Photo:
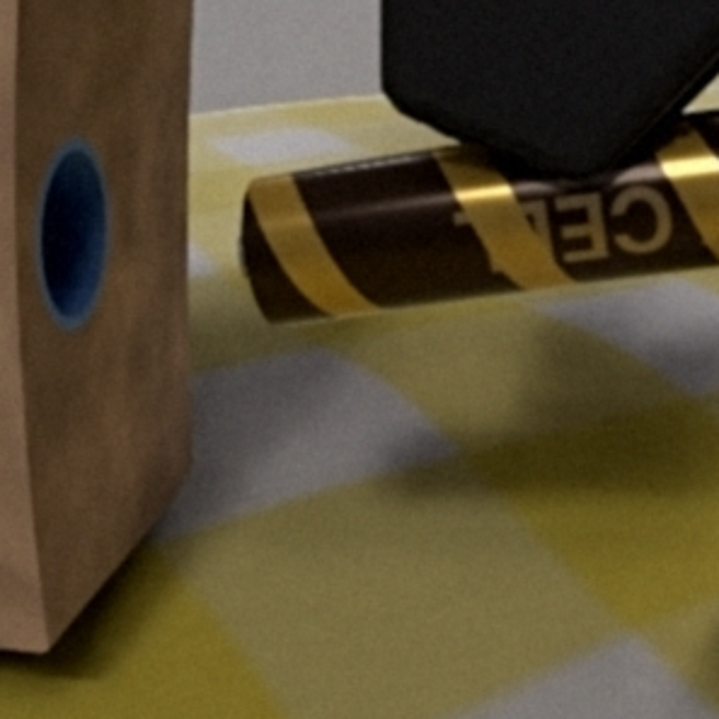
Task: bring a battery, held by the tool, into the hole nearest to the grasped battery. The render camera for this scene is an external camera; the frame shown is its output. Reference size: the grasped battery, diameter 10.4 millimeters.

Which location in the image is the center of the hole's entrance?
(75, 234)
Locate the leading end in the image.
(247, 256)
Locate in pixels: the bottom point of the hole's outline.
(73, 318)
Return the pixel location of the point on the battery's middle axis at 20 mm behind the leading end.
(534, 211)
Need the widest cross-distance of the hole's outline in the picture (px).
169
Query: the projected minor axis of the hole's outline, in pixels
64
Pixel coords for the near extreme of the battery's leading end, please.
(221, 257)
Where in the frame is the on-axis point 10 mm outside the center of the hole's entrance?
(208, 237)
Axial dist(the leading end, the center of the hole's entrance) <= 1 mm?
no
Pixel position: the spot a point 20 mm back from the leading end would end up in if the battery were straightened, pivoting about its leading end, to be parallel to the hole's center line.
(537, 267)
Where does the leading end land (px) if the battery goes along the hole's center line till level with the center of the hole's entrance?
(79, 251)
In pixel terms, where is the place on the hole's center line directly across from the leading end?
(244, 237)
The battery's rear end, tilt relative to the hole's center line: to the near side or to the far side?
near side
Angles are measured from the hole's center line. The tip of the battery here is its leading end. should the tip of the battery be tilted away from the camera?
no
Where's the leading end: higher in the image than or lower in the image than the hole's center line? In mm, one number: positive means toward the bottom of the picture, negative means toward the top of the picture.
1
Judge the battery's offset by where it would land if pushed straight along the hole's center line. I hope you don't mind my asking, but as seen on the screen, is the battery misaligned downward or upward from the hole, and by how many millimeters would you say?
Downward, 1 mm
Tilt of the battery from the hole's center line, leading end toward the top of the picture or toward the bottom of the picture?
down
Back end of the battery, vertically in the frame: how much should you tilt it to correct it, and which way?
11°, down
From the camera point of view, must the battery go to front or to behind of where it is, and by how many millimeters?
To front, 1 mm
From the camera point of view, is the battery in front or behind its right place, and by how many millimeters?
Behind, 1 mm
